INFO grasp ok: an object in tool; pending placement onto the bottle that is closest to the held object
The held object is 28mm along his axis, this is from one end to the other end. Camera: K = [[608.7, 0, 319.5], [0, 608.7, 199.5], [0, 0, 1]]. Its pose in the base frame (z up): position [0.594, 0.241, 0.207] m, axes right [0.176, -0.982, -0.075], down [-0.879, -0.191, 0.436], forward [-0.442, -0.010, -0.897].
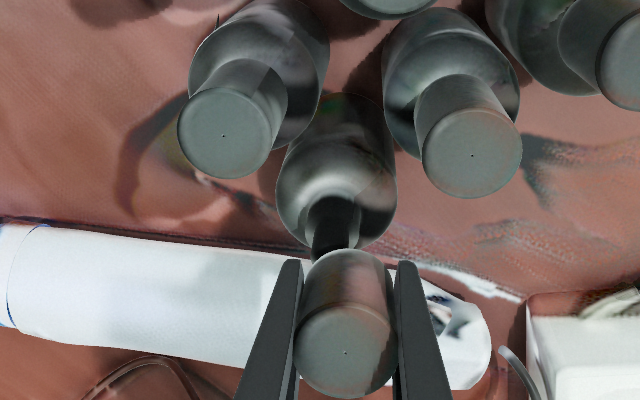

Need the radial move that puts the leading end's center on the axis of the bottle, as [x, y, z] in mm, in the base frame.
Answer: [4.0, 5.8, 0.0]

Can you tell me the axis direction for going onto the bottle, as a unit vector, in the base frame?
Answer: [0.00, 0.00, -1.00]

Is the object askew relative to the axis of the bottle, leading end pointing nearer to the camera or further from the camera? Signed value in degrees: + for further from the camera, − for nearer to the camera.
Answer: 9

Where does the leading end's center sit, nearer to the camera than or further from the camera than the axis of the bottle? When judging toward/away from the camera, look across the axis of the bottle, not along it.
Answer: Further

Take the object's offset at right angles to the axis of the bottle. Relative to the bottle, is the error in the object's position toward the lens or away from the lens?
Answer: Away from the lens

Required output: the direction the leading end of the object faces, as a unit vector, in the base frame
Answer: [-0.15, -0.02, -0.99]

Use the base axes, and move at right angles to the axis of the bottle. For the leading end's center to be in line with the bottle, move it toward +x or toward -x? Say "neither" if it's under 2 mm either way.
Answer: +x

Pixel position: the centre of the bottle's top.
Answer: [329, 257]

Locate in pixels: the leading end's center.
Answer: [348, 288]

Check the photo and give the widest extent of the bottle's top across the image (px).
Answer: 38 px

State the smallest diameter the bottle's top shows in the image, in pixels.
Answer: 32 px

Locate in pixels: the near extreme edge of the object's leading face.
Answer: [352, 247]

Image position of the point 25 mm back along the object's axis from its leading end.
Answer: [345, 344]

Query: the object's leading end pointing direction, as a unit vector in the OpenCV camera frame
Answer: [0.07, -0.29, 0.95]

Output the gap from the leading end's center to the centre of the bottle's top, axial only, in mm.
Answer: 5.5 mm

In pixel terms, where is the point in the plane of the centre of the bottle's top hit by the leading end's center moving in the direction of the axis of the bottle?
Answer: [349, 276]

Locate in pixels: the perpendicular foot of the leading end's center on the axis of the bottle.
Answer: [327, 269]

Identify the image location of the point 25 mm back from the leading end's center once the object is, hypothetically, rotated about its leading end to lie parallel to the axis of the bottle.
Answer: [344, 360]

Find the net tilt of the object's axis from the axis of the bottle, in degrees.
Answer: 9 deg
